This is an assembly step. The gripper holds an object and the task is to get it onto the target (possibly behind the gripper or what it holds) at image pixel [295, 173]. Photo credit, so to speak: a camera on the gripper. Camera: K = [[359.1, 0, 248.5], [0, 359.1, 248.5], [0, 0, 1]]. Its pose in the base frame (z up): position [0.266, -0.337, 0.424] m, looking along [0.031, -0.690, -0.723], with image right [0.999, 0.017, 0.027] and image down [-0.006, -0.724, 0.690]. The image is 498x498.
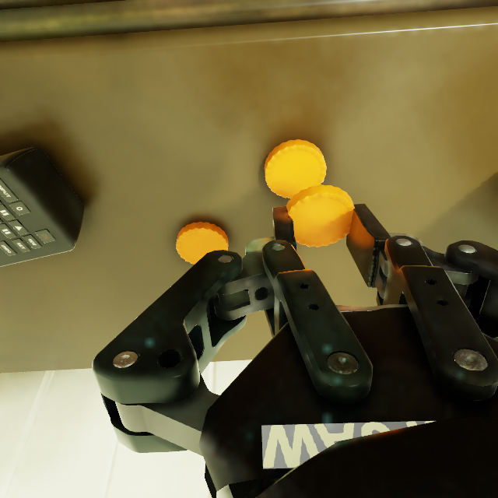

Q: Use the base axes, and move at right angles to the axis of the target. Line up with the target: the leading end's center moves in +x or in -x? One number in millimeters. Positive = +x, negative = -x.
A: -6.8
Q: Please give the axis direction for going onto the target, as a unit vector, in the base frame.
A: [0.00, 0.00, -1.00]
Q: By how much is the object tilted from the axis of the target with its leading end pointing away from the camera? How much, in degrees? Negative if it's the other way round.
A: -1
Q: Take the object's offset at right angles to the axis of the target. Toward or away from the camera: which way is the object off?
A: Away from the camera
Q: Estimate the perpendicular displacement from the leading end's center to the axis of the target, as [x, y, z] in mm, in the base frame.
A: [-6.8, 1.5, 0.0]
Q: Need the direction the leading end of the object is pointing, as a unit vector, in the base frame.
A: [0.02, 0.03, -1.00]
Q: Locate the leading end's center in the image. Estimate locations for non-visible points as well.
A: (318, 212)
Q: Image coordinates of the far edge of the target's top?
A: (301, 197)
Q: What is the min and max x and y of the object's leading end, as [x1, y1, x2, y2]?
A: [283, 184, 353, 237]
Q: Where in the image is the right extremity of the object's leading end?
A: (353, 204)
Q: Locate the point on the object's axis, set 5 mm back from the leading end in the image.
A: (319, 219)
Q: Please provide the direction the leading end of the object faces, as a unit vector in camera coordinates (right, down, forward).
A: [0.00, -0.71, 0.70]
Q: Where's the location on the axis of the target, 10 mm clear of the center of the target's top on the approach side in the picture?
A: (298, 184)
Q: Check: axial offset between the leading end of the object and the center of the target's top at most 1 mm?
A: No
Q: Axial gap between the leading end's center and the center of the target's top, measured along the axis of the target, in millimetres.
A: 31.1 mm
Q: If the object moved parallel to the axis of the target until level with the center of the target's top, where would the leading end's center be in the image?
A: (308, 176)
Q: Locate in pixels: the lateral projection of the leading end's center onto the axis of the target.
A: (303, 210)
